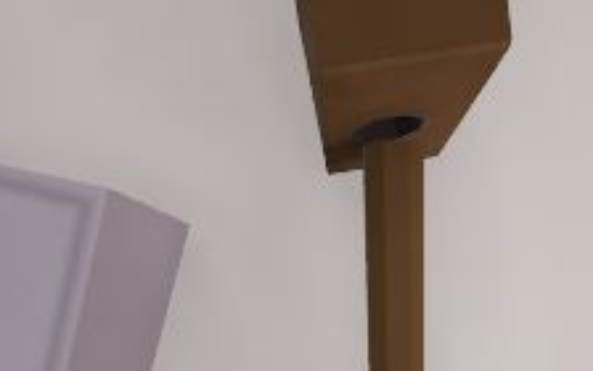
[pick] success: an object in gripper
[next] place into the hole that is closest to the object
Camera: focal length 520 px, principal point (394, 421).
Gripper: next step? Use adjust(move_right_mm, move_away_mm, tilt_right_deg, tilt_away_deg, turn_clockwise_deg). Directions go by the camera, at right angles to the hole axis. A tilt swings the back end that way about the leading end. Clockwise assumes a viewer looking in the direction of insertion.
adjust(-0.3, -1.7, 9, 0, 0)
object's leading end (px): (392, 148)
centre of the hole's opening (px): (387, 129)
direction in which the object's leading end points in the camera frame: [-0.01, -0.97, -0.24]
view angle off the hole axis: 74°
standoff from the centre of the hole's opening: 2.0 mm
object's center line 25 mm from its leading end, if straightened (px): (421, 322)
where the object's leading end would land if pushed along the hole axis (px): (390, 133)
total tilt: 9°
